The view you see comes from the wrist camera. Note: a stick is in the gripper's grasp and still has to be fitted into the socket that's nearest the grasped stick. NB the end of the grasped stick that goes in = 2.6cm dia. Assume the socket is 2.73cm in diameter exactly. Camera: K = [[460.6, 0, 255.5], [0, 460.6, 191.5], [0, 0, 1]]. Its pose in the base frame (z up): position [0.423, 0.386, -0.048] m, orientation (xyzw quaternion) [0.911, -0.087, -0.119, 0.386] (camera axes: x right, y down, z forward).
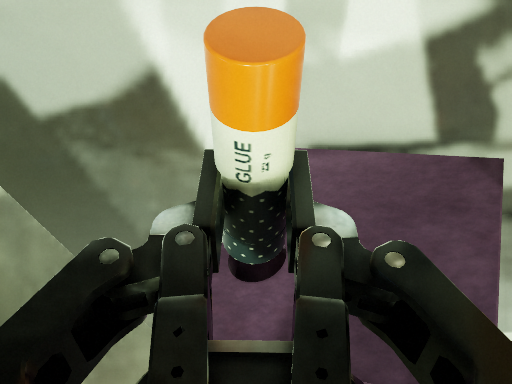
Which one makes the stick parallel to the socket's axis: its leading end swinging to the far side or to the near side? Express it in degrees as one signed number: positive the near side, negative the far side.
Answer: 11
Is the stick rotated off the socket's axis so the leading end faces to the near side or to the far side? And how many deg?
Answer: Far side, 11°
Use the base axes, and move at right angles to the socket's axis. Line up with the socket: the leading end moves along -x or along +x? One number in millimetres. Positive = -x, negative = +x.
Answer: 5
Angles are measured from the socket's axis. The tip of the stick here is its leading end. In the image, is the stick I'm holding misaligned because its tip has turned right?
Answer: No
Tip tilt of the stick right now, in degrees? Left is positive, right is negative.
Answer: +11°
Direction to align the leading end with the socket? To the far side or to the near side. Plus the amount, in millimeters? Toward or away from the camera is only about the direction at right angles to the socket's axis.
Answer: Far side, 7 mm
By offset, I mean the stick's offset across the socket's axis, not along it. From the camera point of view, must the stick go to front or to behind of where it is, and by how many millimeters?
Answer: To behind, 7 mm
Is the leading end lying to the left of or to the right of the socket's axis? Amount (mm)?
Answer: Right, 2 mm
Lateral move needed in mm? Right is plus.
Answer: -2 mm
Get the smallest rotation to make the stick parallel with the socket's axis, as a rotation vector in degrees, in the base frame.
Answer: [-5, 0, 15]
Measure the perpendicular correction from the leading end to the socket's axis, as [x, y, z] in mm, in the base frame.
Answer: [-5.1, 0.0, -5.5]
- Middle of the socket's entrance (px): x=256, y=256
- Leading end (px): x=253, y=237
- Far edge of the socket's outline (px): x=248, y=235
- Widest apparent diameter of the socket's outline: 60 px
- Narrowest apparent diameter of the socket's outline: 47 px
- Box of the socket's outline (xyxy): [228, 233, 286, 282]
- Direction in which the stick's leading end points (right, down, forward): [0.01, 0.62, 0.78]
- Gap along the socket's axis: 21 mm
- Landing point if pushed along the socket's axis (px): x=265, y=266
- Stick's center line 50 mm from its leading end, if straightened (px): x=216, y=145
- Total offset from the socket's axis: 8 mm
